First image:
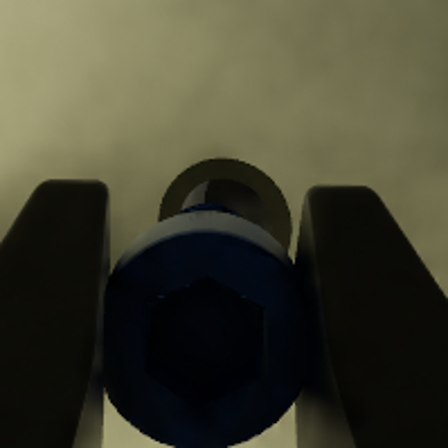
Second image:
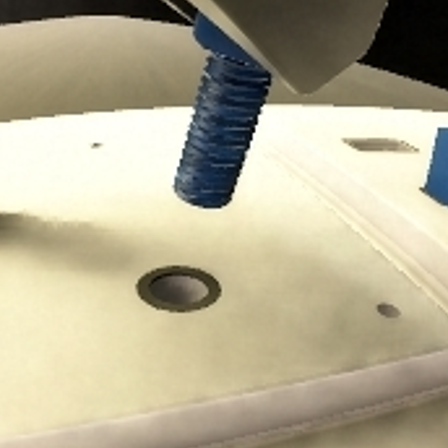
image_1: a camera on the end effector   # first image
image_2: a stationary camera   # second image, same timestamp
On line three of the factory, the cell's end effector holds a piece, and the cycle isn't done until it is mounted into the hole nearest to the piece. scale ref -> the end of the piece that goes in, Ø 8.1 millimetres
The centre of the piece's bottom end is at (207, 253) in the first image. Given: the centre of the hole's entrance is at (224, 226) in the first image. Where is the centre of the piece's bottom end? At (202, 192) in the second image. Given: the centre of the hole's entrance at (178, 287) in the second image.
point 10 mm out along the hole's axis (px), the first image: (196, 252)
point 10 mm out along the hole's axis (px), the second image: (181, 226)
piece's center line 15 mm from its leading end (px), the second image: (233, 90)
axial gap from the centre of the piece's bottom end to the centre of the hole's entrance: 15.8 mm
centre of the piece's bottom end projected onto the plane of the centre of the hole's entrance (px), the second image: (196, 291)
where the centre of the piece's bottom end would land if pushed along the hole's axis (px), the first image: (249, 211)
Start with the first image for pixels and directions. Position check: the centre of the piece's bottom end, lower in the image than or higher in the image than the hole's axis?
higher
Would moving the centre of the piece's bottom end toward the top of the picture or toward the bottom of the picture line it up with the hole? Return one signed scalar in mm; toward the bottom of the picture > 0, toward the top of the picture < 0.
1.5
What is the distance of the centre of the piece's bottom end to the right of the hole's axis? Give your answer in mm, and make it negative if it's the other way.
2.4
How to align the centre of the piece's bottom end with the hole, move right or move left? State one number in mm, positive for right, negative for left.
-2.4
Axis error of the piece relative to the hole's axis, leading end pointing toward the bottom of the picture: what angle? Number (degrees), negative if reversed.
4
